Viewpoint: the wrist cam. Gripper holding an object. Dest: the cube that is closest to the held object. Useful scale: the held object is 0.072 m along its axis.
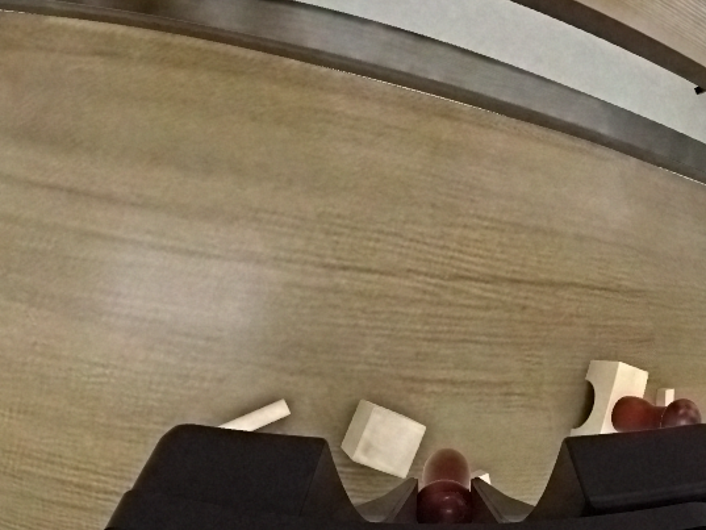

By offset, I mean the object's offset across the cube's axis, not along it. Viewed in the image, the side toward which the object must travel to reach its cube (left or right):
Left

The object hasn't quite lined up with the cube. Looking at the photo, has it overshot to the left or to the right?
It has overshot to the right.

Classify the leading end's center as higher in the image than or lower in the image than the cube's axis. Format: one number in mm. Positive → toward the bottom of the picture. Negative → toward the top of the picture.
3

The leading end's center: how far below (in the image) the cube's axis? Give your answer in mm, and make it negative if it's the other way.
3

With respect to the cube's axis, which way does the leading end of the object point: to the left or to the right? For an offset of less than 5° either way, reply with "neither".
right

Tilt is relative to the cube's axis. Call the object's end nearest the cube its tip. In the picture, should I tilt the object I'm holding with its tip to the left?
Yes

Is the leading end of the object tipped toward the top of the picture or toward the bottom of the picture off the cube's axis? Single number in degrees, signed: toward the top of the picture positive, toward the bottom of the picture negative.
-3.9
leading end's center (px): [447, 467]
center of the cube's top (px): [390, 444]
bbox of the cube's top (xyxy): [352, 406, 427, 479]
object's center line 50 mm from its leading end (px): [446, 498]
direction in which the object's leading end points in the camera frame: [0.01, 0.26, 0.97]
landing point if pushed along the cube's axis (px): [415, 447]
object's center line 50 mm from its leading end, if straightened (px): [507, 502]
